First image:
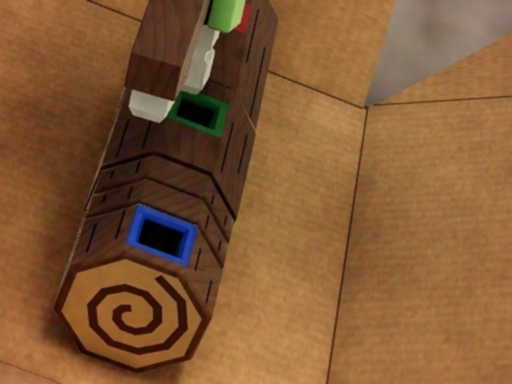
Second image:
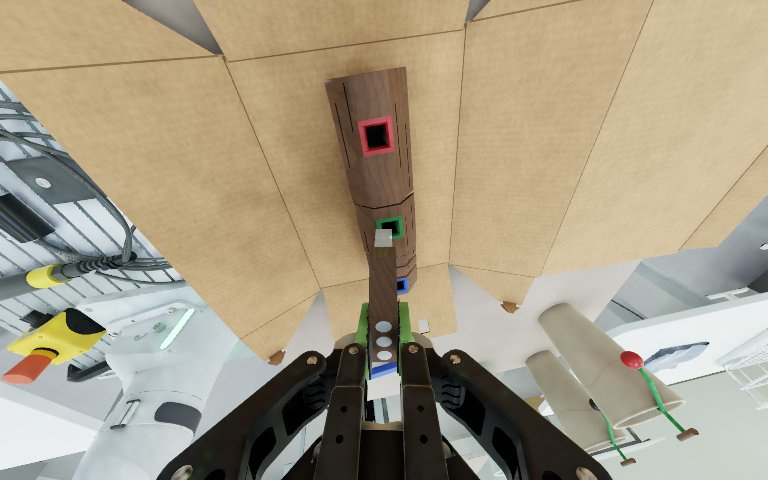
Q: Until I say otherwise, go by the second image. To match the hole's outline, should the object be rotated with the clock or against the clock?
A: against
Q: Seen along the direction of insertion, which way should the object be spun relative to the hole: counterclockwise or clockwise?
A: It should be spun counterclockwise.
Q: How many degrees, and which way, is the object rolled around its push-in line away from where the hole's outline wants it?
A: 6° clockwise.
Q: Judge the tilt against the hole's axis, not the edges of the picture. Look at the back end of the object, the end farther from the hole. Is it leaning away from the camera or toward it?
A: Toward it
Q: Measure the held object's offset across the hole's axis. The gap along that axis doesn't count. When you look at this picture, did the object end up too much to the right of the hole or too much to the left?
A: left
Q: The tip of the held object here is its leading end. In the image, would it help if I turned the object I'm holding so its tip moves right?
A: No
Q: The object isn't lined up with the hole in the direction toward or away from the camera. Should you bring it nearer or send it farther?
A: Farther
